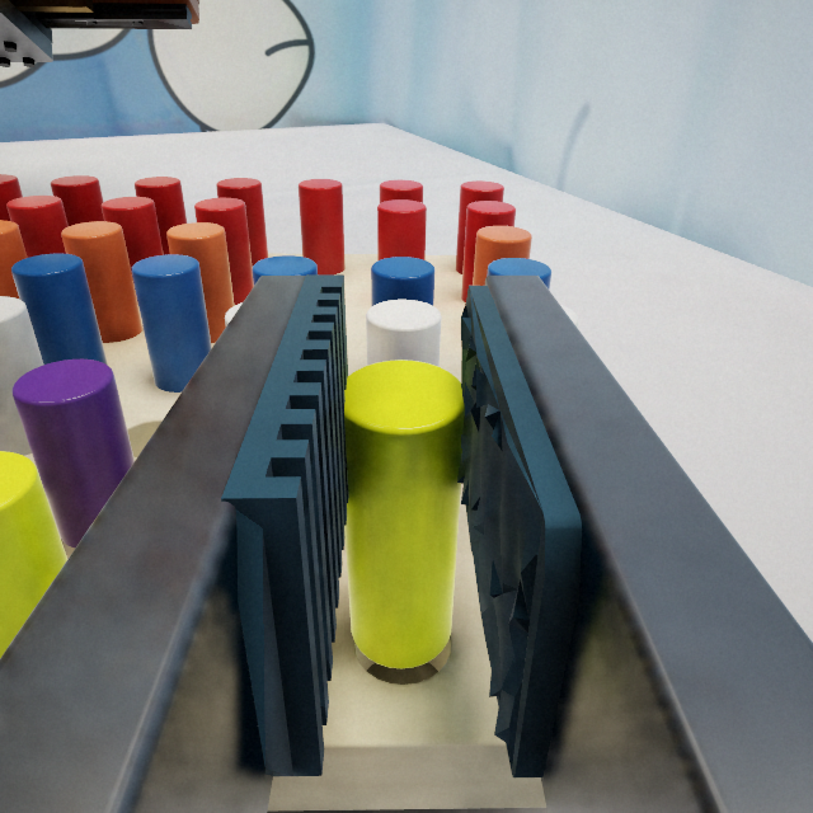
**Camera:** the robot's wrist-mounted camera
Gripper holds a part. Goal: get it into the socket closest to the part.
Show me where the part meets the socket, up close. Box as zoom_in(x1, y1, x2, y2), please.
zoom_in(160, 323, 650, 813)
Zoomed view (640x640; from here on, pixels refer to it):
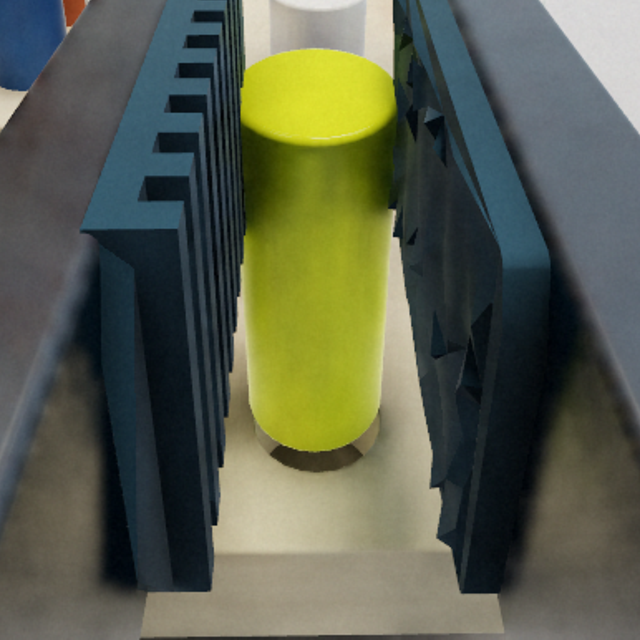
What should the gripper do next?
Tilt the part's tail end 3° away from the camera, pivoting on its lower end. Then push it straight in.
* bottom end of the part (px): [314, 396]
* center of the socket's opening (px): [317, 415]
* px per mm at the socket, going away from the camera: 7.4
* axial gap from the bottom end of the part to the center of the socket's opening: 2.7 mm
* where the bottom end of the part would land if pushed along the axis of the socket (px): [314, 412]
